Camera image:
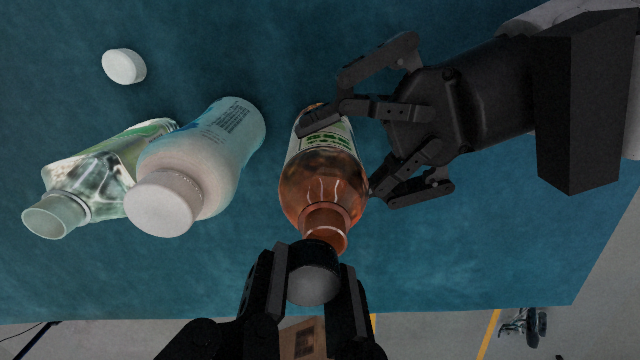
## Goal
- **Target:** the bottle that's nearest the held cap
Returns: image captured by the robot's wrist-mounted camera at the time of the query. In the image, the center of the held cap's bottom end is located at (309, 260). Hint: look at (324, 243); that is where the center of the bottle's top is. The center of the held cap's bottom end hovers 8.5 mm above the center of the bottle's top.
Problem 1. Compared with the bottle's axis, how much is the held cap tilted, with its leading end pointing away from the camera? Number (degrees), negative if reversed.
0.5
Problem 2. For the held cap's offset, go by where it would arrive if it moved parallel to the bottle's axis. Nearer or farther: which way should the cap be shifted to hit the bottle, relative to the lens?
Nearer
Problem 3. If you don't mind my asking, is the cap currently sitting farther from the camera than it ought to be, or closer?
farther
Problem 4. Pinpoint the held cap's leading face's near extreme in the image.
(309, 238)
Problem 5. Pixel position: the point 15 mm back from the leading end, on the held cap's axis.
(310, 283)
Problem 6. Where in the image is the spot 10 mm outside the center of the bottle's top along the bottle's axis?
(325, 257)
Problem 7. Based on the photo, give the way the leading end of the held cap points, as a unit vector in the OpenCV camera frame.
[-0.06, -0.48, 0.87]
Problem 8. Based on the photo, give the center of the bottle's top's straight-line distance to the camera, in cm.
14.5 cm
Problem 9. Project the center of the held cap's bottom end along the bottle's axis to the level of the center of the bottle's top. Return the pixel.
(310, 248)
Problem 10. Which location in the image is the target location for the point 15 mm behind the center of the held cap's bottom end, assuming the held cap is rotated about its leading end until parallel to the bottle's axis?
(308, 284)
